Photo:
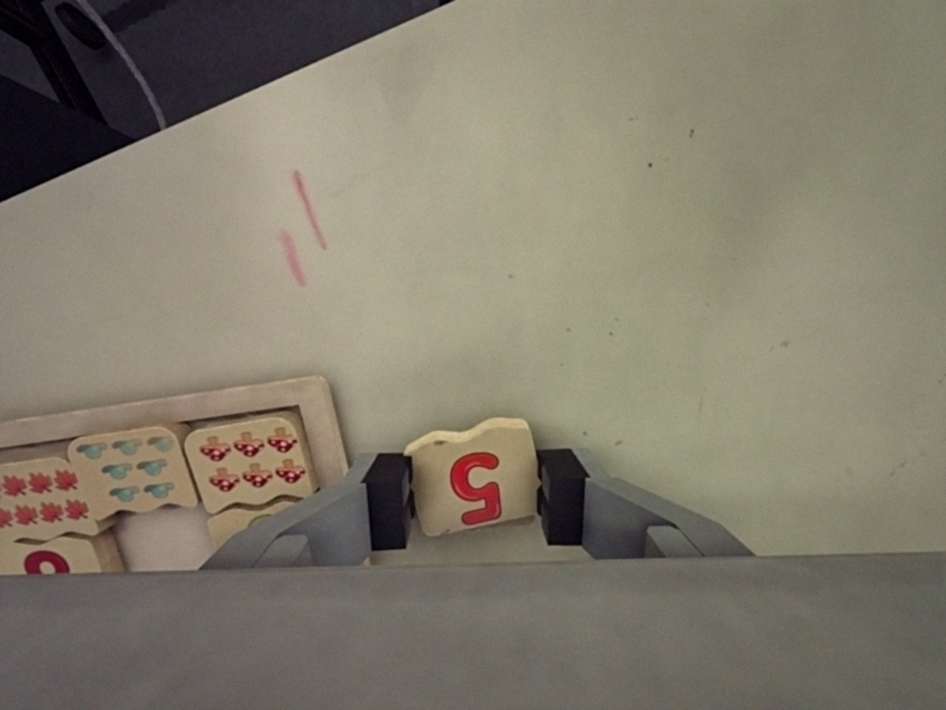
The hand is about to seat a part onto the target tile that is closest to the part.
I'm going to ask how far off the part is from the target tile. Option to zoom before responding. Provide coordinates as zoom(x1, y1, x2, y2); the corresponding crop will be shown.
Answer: zoom(350, 310, 640, 600)
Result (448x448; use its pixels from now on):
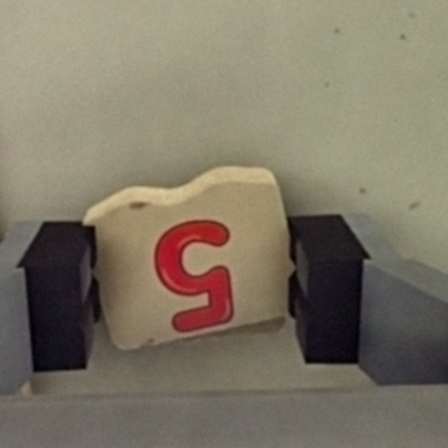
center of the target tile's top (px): (193, 278)
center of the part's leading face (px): (191, 245)
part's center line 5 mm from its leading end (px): (192, 261)
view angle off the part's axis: 31°
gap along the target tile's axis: 3.3 mm
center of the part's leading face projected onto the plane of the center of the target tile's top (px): (191, 236)
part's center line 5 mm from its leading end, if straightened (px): (192, 260)
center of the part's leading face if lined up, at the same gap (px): (193, 288)

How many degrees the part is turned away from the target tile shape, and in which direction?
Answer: 8° counterclockwise

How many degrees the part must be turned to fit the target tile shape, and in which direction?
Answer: 8° clockwise

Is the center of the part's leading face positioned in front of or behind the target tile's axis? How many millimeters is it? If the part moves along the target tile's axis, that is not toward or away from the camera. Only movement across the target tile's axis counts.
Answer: in front, 8.8 mm

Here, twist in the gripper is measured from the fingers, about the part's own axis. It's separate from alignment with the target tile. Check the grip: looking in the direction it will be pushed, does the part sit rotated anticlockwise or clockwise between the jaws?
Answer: It sits rotated anticlockwise between the jaws.

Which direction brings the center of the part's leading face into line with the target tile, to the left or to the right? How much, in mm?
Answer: right, 0.2 mm
